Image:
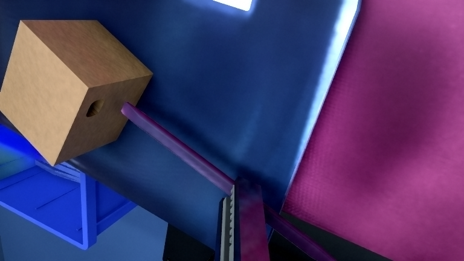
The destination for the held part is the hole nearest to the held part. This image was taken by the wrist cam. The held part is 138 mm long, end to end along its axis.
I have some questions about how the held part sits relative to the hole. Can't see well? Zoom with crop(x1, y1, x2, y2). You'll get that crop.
crop(70, 40, 190, 160)
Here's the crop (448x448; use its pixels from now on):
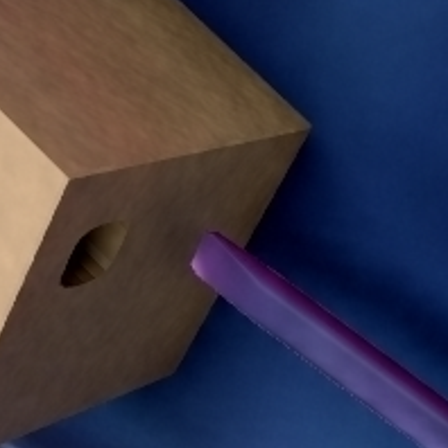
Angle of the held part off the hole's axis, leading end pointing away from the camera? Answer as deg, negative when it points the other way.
-1.1
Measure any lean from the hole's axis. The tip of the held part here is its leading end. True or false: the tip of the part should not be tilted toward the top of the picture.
False
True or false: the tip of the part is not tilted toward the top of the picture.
True
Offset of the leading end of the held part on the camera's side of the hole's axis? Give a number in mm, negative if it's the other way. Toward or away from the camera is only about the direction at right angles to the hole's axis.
5
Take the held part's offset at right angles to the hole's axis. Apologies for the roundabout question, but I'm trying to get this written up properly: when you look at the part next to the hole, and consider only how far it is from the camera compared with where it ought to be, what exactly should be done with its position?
Move it farther from the camera
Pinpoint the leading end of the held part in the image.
(199, 247)
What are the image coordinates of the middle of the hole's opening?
(94, 254)
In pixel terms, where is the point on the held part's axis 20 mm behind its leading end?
(315, 334)
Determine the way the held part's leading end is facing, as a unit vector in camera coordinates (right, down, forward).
[-0.80, -0.59, 0.10]
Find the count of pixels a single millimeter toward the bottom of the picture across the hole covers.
7.4
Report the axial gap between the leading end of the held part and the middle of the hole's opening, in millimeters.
12
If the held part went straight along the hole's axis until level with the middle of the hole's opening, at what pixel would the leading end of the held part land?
(140, 190)
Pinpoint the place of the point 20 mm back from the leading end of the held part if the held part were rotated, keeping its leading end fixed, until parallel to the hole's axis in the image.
(301, 347)
